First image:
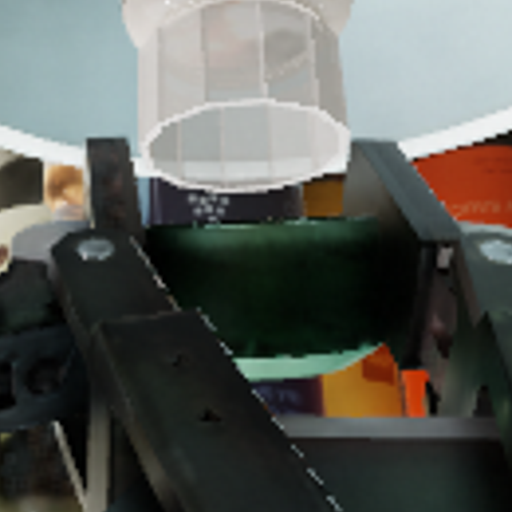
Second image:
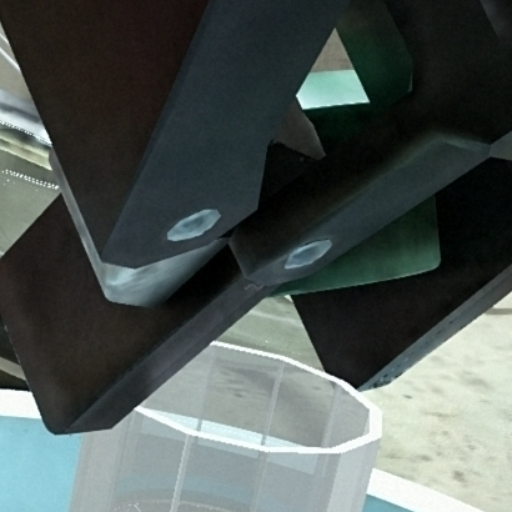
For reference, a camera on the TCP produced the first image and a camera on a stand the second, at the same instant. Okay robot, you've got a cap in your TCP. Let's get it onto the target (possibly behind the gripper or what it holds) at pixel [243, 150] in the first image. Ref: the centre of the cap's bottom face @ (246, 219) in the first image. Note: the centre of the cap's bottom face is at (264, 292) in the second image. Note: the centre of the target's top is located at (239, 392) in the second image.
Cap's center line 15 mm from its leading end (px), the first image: (253, 313)
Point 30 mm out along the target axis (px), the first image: (254, 326)
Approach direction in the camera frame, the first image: [0.03, -0.90, 0.44]
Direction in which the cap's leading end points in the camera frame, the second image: [0.13, 0.98, 0.15]
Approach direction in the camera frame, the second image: [-0.19, 0.91, 0.38]
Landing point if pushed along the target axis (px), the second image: (242, 392)
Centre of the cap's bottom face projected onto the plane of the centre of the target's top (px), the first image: (242, 149)
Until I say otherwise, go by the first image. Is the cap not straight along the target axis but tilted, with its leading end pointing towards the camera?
Yes
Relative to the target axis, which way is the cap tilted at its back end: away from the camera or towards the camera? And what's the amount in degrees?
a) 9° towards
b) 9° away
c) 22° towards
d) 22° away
d
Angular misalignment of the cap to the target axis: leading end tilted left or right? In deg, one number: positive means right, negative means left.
-1
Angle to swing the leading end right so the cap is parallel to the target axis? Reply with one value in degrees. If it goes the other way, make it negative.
1
